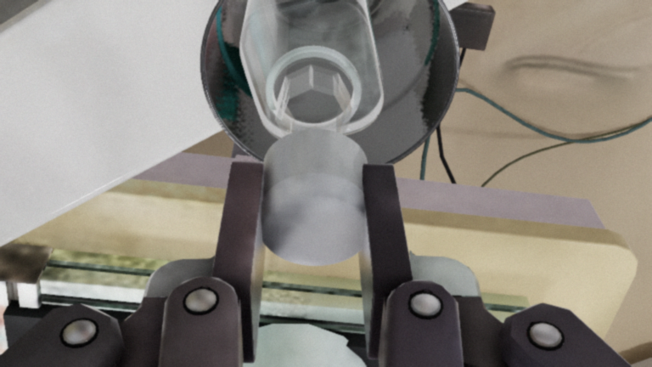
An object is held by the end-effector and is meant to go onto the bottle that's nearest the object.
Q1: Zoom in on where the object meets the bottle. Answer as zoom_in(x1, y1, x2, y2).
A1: zoom_in(230, 10, 450, 230)
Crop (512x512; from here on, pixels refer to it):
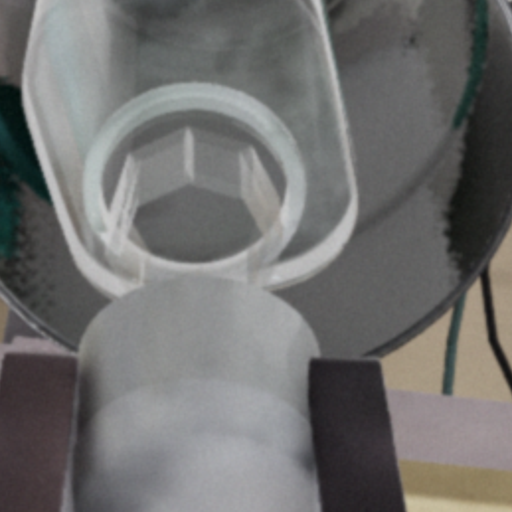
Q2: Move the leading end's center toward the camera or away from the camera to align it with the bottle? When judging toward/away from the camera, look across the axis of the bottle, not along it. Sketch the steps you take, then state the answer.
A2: Leading end at (199, 363), bottle at (194, 251)
Gap along the axis ≈ 16.7 mm
Pushed straight on, it lands at (198, 275)
Its miss has a component of 23.9 px away from the camera
Scale that way ≈ 8.46 px/mm
Offset = 23.9 / 8.46 = 2.8 mm
Final answer: toward
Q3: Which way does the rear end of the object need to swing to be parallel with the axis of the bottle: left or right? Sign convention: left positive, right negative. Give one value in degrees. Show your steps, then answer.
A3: Leading end at (199, 363)
10 mm back along its center line: (198, 442)
If it were straight, that would be at (199, 424)
The difference has a component of 0.8 px left
At about 11.03 px/mm, that's 0.8 / 11.03 = 0.1 mm
Its rear end leans asin(0.1 / 10) = 1° that way, so its leading end points right
Final answer: -1
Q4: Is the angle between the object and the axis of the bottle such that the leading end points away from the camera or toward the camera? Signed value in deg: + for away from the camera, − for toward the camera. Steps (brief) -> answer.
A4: Leading end at (199, 363)
10 mm back along its center line: (198, 442)
If it were straight, that would be at (199, 424)
The difference has a component of 19.2 px away from the camera
At about 8.97 px/mm, that's 19.2 / 8.97 = 2.1 mm
Its rear end leans asin(2.1 / 10) = 12° that way, so its leading end points toward the camera
Final answer: -12
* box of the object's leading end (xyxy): [77, 273, 320, 444]
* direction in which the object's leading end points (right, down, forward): [-0.01, -0.73, 0.68]
